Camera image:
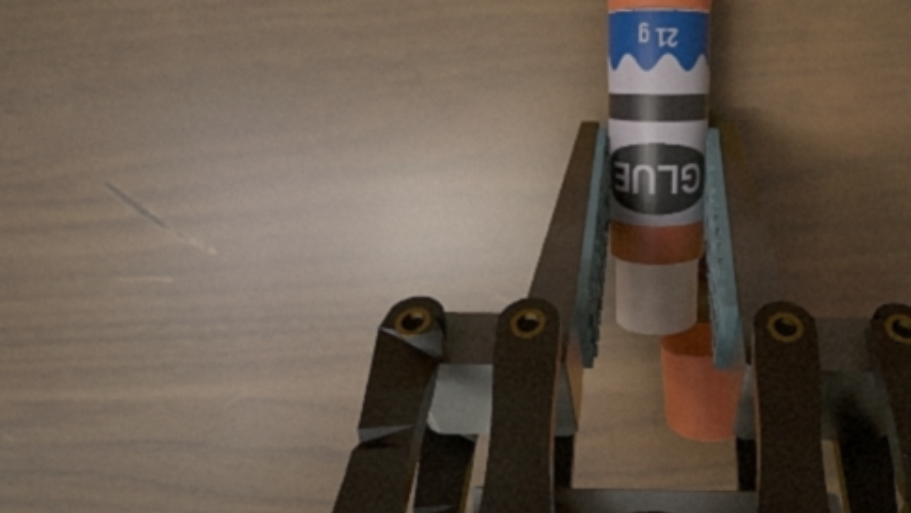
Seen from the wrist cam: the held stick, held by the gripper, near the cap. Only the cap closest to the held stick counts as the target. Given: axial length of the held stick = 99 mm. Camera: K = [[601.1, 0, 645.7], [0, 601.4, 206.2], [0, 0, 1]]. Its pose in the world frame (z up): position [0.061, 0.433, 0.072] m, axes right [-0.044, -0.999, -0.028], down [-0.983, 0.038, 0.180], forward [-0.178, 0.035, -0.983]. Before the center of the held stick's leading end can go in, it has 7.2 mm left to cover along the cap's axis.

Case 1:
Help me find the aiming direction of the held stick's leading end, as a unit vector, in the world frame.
[-1.00, 0.05, -0.04]
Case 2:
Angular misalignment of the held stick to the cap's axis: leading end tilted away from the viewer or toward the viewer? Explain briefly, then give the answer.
If it were straight, the held stick would be seen about 69° from end-on
It's seen about 67° from end-on
Its tail end leans 69 - 67 = 2° toward the viewer, so its leading end points away from the viewer
So: away
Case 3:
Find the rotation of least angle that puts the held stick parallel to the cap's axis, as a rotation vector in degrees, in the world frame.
[0, 3, 4]
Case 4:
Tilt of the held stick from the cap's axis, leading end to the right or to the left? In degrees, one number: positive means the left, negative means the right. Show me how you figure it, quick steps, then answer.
Leading end at x=656, y=318
50 mm back along its center line: x=658, y=143
If it were straight, that would be at x=645, y=142
The difference has a component of 13.3 px to the right
At about 3.72 px/mm, that's 13.3 / 3.72 = 3.6 mm
Its tail end leans asin(3.6 / 50) = 4° that way, so its leading end points to the left
So: 4
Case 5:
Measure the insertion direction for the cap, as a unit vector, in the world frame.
[-1.00, -0.02, 0.00]
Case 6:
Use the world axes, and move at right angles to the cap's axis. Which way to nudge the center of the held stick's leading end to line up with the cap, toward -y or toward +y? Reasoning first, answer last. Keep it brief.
Move to the right ≈ 13.8 mm, along [0.02, -1.00, 0.01]
Move away from the viewer ≈ 0.4 mm, along [0.00, -0.01, -1.00]
y: 13.8 × -1.0 + 0.4 × -0.01 = -13.8 mm
So: -y
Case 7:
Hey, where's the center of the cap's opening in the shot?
x=705, y=339
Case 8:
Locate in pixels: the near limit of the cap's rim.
x=708, y=356
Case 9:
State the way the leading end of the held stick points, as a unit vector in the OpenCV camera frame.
[-0.01, 0.97, 0.22]
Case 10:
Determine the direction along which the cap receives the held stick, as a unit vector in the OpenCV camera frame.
[0.06, 0.98, 0.18]
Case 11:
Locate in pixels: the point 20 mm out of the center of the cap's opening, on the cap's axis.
x=702, y=272
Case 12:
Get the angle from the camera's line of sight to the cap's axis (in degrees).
67
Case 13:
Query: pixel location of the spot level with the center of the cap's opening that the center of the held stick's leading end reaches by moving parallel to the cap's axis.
x=657, y=342
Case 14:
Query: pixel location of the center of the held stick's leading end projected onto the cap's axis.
x=704, y=315
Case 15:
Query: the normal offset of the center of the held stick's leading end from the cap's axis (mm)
13.8
